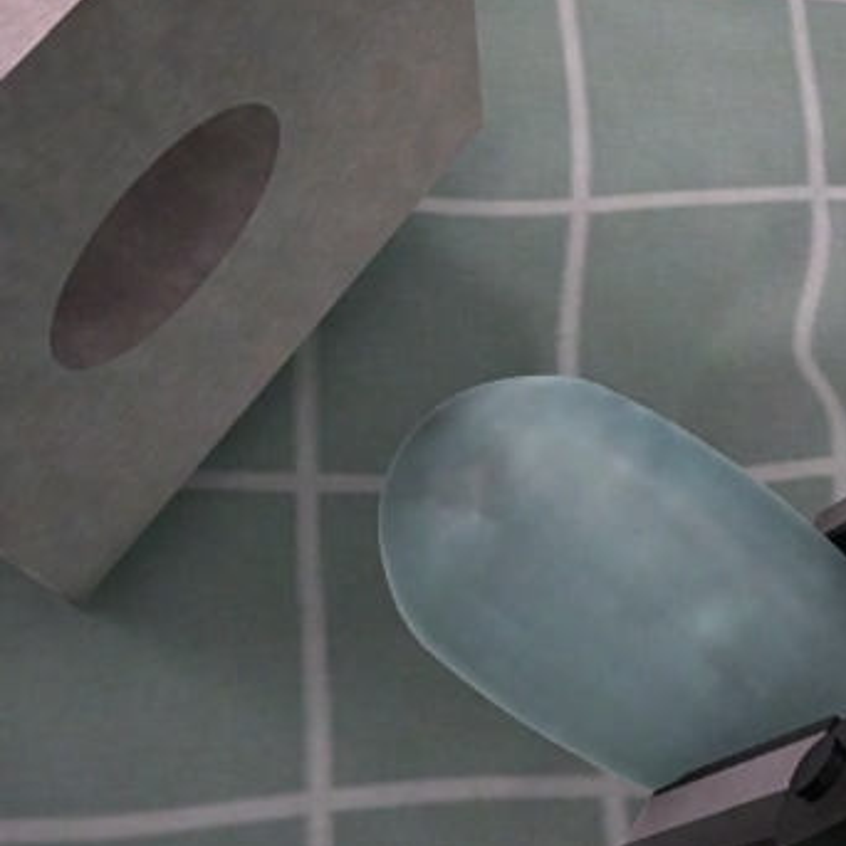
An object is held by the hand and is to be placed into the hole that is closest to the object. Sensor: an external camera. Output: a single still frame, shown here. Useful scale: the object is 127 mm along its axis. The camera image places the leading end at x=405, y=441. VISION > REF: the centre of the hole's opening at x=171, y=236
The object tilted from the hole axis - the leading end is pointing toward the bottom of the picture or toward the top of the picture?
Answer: Down
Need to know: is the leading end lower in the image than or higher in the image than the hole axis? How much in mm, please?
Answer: Lower, 3.1 mm
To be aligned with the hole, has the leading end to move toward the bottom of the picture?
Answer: No
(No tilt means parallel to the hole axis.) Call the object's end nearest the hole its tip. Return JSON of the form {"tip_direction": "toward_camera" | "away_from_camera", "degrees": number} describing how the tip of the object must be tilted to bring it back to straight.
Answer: {"tip_direction": "away_from_camera", "degrees": 3}
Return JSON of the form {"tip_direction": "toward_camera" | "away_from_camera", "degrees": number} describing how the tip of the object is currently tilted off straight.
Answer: {"tip_direction": "toward_camera", "degrees": 3}
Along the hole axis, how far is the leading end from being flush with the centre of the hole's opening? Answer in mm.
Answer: 31.1 mm
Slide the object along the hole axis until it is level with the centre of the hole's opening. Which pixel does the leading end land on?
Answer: x=153, y=263
